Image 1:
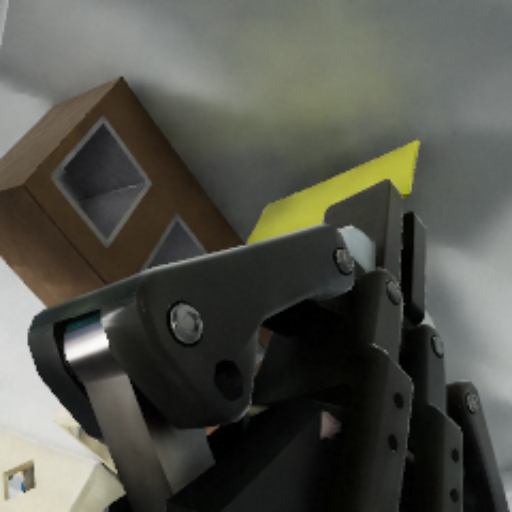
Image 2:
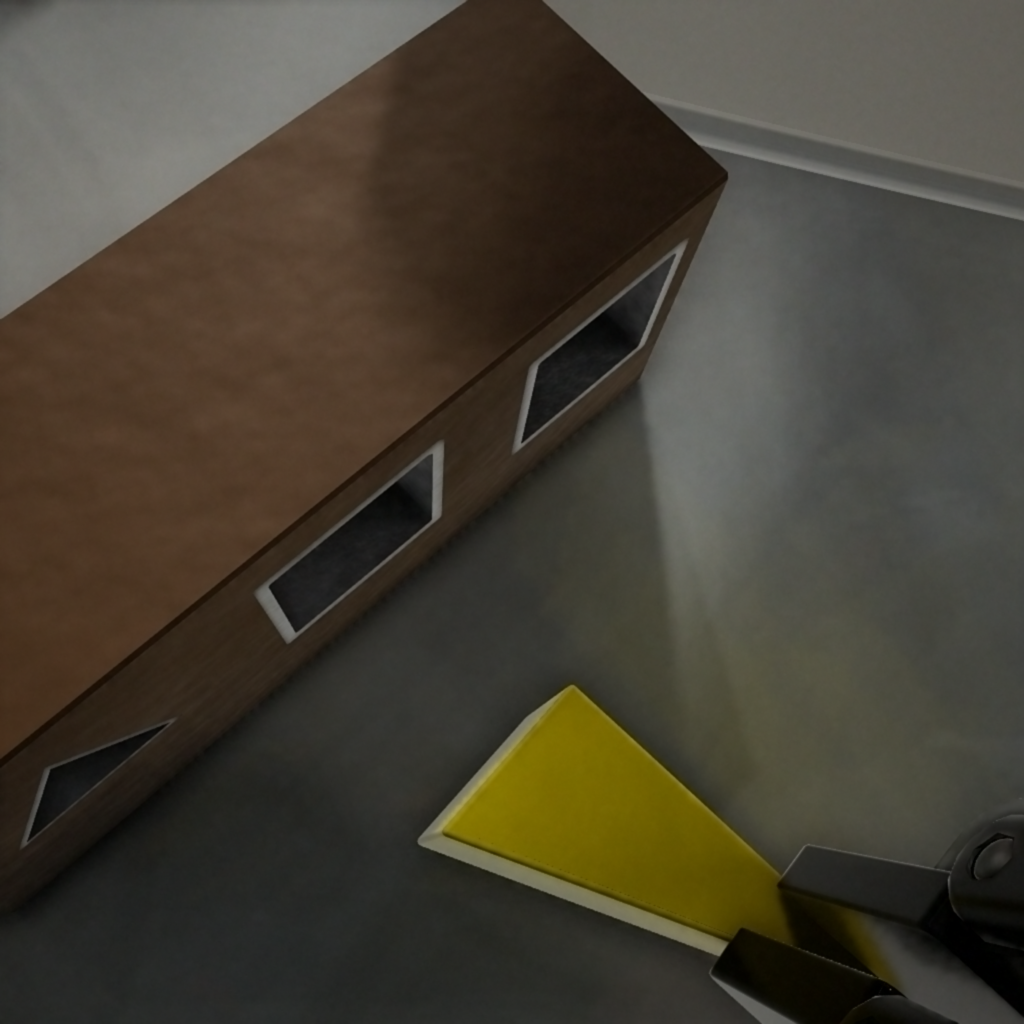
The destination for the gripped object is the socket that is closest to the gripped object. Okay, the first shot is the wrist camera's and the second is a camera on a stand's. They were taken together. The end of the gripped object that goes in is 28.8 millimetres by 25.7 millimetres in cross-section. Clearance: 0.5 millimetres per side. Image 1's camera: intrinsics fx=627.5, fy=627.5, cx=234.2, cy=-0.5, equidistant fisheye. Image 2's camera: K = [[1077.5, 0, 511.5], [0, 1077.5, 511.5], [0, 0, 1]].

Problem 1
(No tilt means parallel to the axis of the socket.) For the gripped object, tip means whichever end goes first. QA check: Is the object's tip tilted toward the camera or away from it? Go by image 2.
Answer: The tip is tilted 5° toward the camera.
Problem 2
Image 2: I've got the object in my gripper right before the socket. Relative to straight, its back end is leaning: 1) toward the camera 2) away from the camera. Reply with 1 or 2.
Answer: 2
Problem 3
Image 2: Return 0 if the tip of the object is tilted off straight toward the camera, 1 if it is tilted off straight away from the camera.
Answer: 0
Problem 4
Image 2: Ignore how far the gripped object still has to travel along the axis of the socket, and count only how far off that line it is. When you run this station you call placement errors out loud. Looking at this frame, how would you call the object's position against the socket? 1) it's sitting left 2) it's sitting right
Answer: 1
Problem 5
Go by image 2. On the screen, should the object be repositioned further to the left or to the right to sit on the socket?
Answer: It should be repositioned further to the right.
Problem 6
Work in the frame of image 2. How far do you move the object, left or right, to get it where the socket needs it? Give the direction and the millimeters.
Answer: 7 mm right
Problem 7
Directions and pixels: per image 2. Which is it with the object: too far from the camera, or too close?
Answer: Too far from the camera, 7 mm.
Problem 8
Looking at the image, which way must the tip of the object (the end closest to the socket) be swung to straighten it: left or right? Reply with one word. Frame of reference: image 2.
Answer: right
